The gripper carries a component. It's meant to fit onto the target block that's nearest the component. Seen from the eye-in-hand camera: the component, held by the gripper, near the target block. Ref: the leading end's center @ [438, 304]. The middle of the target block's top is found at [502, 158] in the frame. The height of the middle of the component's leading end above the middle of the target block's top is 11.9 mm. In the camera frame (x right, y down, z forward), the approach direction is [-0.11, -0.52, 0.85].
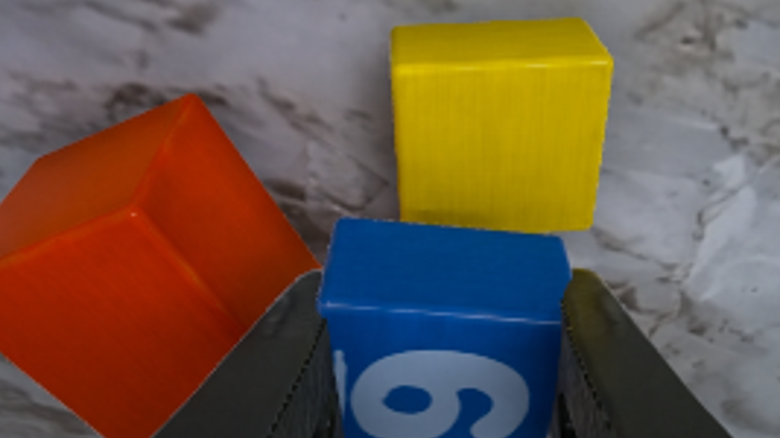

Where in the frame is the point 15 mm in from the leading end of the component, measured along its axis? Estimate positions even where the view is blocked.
[438, 403]
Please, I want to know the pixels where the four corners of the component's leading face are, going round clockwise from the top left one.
[334, 210], [565, 230], [524, 381], [328, 368]
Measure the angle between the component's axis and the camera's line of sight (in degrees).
46°
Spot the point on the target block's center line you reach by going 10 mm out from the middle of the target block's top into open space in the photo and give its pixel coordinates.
[515, 202]
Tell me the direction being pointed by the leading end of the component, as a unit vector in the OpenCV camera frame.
[-0.03, -0.52, 0.85]
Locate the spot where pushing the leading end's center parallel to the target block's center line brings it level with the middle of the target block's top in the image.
[432, 244]
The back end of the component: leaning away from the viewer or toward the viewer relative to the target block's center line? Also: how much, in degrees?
Toward, 1°
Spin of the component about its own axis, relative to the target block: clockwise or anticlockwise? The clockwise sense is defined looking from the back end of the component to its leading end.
Clockwise
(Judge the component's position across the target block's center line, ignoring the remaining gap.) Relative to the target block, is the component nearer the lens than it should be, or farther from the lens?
Farther
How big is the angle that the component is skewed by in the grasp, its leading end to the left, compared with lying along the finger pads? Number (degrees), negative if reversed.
1
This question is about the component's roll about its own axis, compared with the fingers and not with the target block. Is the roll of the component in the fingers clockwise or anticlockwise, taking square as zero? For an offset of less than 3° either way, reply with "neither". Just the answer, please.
Clockwise
